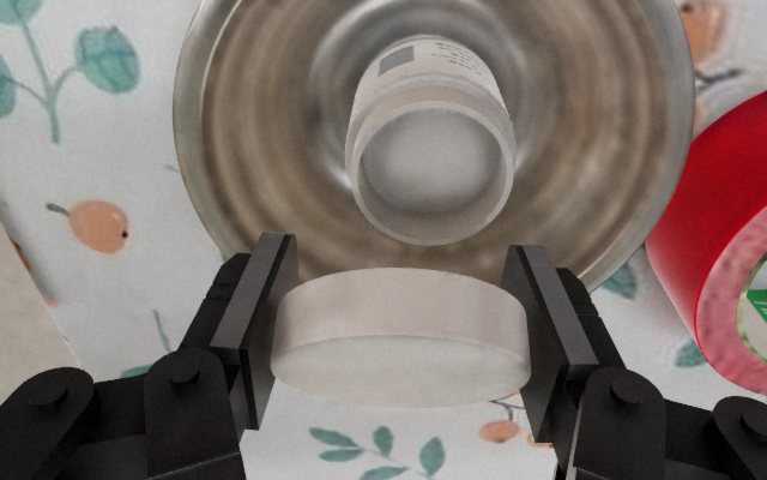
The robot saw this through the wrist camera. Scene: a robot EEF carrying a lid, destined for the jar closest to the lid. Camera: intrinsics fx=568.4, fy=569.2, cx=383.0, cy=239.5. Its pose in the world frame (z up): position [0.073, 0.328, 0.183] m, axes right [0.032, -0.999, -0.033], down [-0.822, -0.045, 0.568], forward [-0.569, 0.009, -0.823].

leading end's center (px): [400, 321]
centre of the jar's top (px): [431, 179]
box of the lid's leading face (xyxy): [278, 267, 526, 358]
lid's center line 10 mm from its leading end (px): [399, 368]
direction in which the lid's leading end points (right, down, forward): [0.04, -0.87, 0.49]
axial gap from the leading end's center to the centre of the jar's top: 0.0444 m
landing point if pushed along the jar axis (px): [402, 209]
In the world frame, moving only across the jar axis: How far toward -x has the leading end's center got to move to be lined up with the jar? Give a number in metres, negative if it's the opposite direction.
-0.0097
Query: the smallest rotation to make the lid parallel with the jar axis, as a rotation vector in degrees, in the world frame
[0, 26, 0]
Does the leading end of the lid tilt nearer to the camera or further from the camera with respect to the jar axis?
nearer
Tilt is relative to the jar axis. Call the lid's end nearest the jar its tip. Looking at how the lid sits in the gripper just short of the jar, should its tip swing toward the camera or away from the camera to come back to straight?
Its tip should swing 26° away from the camera.
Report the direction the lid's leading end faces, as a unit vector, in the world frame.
[0.44, 0.01, -0.90]
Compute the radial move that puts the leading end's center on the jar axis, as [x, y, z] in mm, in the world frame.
[9.7, -7.3, 0.0]
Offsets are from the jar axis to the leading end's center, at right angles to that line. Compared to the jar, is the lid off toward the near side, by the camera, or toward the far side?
Toward the far side, 9.0 mm.
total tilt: 26°
